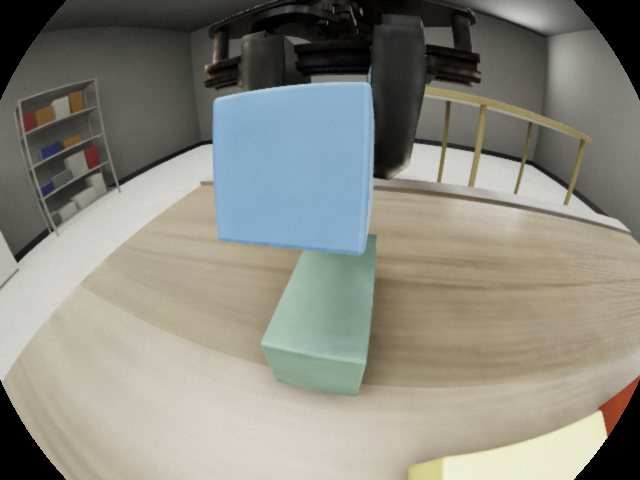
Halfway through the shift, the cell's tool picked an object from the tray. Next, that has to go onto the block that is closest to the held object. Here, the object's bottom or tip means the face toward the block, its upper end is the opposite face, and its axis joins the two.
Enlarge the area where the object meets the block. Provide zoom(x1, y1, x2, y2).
zoom(60, 50, 450, 440)
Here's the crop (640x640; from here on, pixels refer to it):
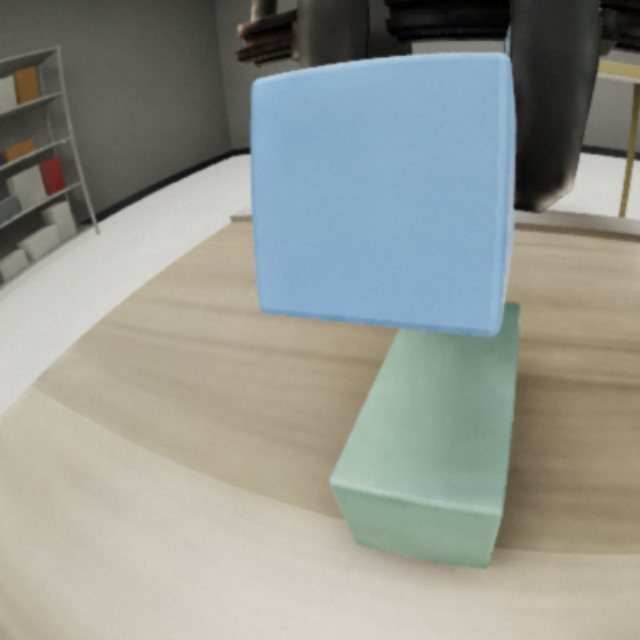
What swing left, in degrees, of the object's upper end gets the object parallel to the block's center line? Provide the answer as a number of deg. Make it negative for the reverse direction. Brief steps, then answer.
Bottom at [429, 270]
20 mm back along its center line: [431, 156]
If it were straight, that would be at [425, 158]
The difference has a component of 5.4 px right
At about 6.13 px/mm, that's 5.4 / 6.13 = 0.9 mm
Its upper end leans asin(0.9 / 20) = 3° that way, so its bottom points left
Answer: +3
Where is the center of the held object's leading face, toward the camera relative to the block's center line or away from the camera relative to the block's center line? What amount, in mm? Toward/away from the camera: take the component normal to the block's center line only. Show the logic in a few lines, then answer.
Bottom at [429, 270], block at [446, 372]
Gap along the axis ≈ 23.8 mm
Pushed straight on, it lands at [432, 370]
Its miss has a component of 2.9 px away from the camera
Scale that way ≈ 3.19 px/mm
Offset = 2.9 / 3.19 = 0.9 mm
Answer: away, 0.9 mm
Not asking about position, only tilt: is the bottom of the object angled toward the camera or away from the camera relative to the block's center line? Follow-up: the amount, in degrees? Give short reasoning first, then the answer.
If it were straight, the object would be seen about 62° from end-on
It's seen about 78° from end-on
Its upper end leans 78 - 62 = 16° away from the camera, so its bottom points toward the camera
Answer: toward, 16°
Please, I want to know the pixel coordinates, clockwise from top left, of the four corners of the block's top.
[414, 291], [521, 301], [504, 515], [324, 482]
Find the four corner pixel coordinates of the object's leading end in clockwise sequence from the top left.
[256, 315], [402, 243], [512, 249], [499, 341]
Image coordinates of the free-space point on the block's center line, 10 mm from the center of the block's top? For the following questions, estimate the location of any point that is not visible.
[446, 335]
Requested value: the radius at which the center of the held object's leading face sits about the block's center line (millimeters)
3.2 mm
